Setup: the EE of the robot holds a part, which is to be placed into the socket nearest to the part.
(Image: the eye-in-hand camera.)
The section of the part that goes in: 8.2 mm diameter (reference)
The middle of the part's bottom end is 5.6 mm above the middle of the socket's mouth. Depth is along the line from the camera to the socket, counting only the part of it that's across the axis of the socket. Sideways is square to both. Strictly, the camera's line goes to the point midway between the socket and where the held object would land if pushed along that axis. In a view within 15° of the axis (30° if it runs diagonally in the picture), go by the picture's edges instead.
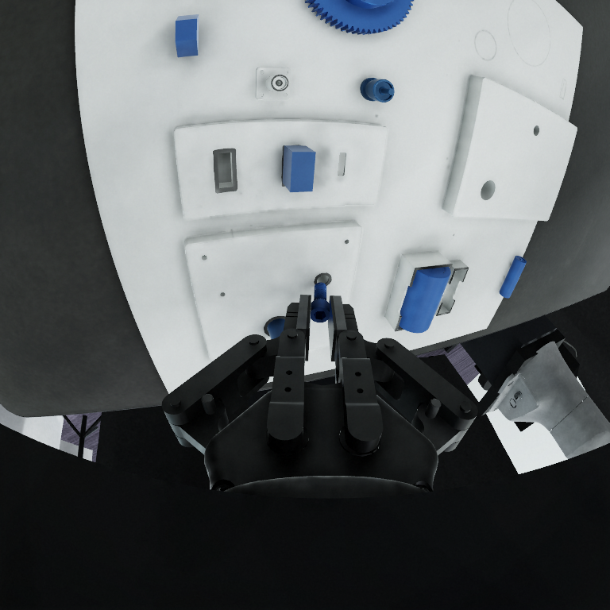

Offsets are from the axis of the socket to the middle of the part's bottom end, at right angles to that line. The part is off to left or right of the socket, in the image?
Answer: Left

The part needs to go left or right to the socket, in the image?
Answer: Right

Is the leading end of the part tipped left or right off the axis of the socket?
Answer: right

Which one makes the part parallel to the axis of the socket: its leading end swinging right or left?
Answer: left

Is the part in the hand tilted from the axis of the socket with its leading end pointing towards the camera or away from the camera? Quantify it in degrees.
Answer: away, 9 degrees
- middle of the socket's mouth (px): (322, 280)
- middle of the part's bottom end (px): (320, 286)
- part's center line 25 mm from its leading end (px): (319, 311)
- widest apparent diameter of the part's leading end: 12 px
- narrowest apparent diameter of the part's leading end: 10 px
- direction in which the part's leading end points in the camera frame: [0.05, -0.65, 0.76]
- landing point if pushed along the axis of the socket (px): (317, 281)
